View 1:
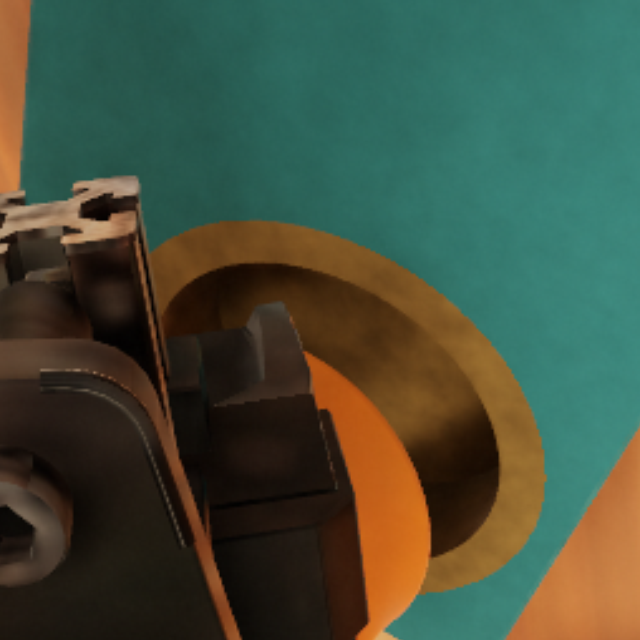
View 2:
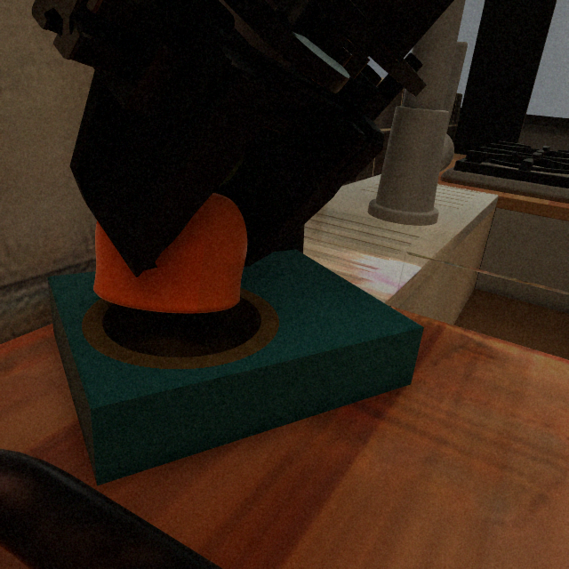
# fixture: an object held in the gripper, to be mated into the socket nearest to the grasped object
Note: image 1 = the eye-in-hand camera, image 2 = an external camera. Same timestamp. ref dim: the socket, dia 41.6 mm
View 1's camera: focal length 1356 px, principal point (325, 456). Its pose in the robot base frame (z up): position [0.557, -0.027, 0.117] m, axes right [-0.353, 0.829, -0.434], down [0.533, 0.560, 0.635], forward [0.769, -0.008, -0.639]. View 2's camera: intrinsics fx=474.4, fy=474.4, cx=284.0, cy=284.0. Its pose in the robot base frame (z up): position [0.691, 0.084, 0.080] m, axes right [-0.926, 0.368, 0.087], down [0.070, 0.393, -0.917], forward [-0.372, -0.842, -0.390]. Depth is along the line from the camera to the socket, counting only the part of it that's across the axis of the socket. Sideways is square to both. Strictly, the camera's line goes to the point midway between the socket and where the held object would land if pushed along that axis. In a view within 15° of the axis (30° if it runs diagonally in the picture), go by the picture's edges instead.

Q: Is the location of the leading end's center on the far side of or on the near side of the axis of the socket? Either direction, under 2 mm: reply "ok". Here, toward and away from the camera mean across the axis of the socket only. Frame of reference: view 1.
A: Far side
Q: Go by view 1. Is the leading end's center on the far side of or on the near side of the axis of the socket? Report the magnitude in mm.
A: 4 mm to the far side
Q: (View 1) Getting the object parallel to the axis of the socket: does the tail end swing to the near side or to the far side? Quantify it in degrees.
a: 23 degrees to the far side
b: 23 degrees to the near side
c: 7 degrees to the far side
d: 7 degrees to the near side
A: c
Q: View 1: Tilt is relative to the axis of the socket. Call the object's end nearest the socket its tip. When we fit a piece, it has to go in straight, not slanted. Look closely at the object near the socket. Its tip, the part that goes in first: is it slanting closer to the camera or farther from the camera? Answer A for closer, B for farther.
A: B
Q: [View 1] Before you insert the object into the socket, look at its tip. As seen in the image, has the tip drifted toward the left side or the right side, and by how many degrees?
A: The right side, 11 degrees
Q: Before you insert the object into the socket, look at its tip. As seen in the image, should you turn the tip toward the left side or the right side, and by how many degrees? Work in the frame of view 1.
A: The left side, 11 degrees
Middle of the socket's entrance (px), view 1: (319, 424)
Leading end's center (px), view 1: (283, 488)
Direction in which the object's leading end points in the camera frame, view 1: [0.54, -0.45, 0.72]
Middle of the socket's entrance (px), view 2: (184, 316)
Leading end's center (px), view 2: (169, 295)
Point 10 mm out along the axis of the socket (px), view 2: (184, 282)
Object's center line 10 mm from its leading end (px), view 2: (172, 257)
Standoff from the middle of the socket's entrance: 7 mm
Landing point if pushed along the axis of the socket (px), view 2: (169, 318)
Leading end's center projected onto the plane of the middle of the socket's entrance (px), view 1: (312, 448)
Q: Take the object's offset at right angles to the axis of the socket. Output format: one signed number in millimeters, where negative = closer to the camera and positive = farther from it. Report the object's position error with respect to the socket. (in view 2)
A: -1
